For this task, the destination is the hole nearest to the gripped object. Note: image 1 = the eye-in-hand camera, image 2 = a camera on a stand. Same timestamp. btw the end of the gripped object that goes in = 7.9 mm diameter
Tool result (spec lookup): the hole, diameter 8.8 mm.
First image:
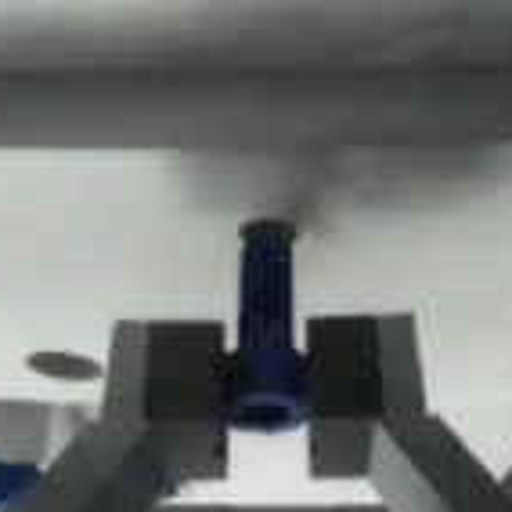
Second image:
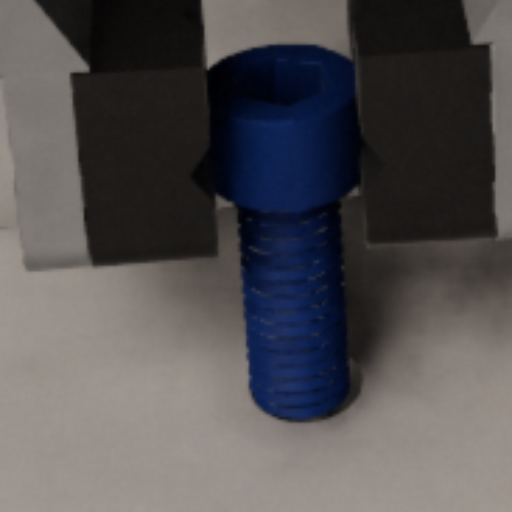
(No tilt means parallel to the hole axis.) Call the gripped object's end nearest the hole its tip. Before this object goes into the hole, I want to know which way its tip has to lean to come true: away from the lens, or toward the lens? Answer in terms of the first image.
Toward the lens
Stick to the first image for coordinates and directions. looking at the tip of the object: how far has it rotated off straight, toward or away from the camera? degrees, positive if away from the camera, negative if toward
+9°
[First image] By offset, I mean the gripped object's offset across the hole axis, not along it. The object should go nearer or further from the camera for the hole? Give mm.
Nearer, 2.5 mm.
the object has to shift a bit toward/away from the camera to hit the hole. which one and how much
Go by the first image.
toward, 2.5 mm
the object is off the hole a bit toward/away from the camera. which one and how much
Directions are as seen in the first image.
away, 2.5 mm
